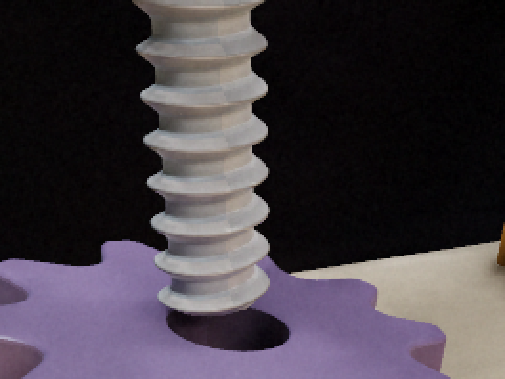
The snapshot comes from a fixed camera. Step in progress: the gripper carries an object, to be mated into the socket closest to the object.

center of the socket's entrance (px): (229,325)
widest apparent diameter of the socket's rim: 123 px
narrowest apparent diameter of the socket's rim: 47 px
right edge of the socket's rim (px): (289,331)
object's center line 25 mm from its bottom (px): (197,51)
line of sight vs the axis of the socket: 66.7 degrees
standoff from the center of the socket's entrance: 2.0 mm
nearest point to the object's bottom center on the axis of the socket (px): (230,308)
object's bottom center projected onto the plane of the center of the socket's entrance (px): (209,319)

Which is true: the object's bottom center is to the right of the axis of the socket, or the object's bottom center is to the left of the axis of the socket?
left

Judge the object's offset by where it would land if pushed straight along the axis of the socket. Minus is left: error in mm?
-2.2 mm

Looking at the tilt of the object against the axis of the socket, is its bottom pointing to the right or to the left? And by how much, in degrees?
right, 3.7 degrees

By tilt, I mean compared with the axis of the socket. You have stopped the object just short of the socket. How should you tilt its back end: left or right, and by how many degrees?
Right, 3.7°

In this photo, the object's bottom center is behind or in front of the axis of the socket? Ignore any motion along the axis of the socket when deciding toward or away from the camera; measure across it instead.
behind

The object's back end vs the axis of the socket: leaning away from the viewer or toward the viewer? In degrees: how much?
away, 1.2 degrees
